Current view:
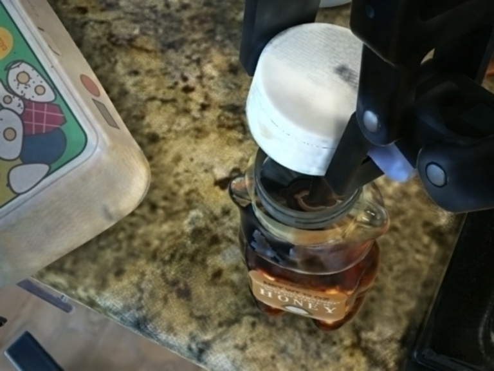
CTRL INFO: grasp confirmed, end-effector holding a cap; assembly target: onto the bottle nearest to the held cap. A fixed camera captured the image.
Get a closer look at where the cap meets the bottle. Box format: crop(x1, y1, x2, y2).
crop(170, 0, 450, 280)
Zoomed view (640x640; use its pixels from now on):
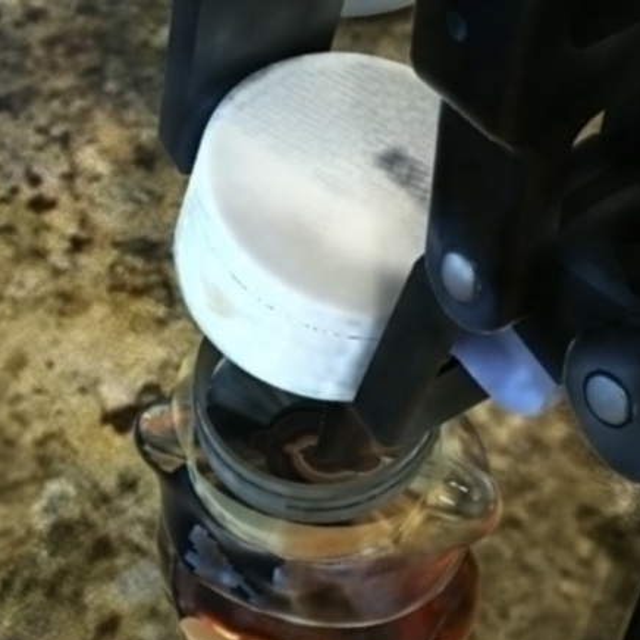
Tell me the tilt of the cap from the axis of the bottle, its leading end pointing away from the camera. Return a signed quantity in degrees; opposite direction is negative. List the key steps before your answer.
Leading end at (326, 264)
10 mm back along its center line: (345, 220)
If it were straight, that would be at (327, 223)
The difference has a component of 4.2 px away from the camera
At about 6.84 px/mm, that's 4.2 / 6.84 = 0.6 mm
Its top leans asin(0.6 / 10) = 3° that way, so its leading end points toward the camera
=> -3
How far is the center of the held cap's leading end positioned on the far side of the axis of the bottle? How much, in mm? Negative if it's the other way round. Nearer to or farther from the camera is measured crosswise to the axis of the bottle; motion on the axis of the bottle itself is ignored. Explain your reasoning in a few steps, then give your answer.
Leading end at (326, 264), bottle at (317, 374)
Gap along the axis ≈ 7.6 mm
Pushed straight on, it lands at (325, 292)
Its miss has a component of 82.1 px away from the camera
Scale that way ≈ 6.57 px/mm
Offset = 82.1 / 6.57 = 12.5 mm
=> 12.5
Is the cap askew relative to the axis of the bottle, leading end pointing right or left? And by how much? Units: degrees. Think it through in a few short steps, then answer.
Leading end at (326, 264)
10 mm back along its center line: (345, 220)
If it were straight, that would be at (327, 223)
The difference has a component of 17.5 px right
At about 8.04 px/mm, that's 17.5 / 8.04 = 2.2 mm
Its top leans asin(2.2 / 10) = 13° that way, so its leading end points left
=> Left, 13 degrees
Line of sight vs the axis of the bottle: 26 degrees
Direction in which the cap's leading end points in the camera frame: [-0.13, 0.44, 0.89]
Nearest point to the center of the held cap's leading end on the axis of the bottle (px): (317, 349)
